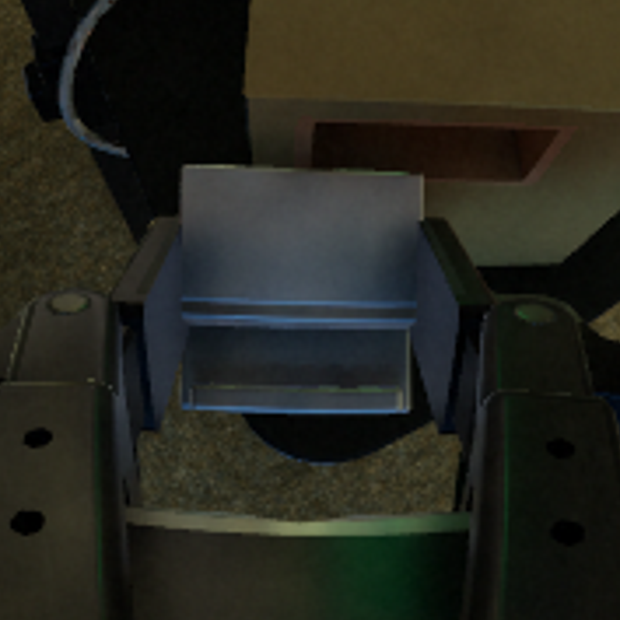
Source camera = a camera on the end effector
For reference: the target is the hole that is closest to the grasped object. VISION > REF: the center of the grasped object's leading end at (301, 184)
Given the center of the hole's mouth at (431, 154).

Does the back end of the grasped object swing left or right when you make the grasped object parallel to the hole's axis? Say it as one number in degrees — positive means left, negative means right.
-1
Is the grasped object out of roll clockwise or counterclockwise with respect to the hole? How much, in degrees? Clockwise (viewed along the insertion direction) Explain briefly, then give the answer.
Across its leading end, its midline runs from (187, 180) to (413, 187)
Matched to the hole, that would run from (188, 181) to (413, 187)
So it's rolled about 1° clockwise
Final answer: clockwise, 1 degree
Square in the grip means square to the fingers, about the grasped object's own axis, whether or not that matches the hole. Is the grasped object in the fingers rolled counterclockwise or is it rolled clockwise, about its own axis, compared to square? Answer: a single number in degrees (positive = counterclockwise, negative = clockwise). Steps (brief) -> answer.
Across its leading end, its midline runs from (187, 180) to (413, 187)
Square in the fingers, that would run from (188, 181) to (414, 186)
So it's rolled about 2° clockwise
Final answer: -2
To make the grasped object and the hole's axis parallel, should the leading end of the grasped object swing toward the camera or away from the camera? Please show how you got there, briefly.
If it were straight, the grasped object would be seen about 64° from end-on
It's seen about 71° from end-on
Its back end leans 71 - 64 = 7° away from the camera, so its leading end points toward the camera
Final answer: away
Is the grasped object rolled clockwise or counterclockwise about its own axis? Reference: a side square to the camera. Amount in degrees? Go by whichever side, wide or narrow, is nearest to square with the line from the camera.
clockwise, 2 degrees
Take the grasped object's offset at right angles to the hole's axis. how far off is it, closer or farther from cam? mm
farther, 4.3 mm
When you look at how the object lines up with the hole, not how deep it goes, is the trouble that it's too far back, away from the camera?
Yes
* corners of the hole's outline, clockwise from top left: (314, 121), (560, 129), (523, 181), (309, 177)
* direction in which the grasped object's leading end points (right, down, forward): [0.01, -0.93, 0.38]
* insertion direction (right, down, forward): [0.00, -0.88, 0.48]
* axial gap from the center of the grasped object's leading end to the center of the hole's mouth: 2.9 mm
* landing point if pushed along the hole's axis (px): (301, 170)
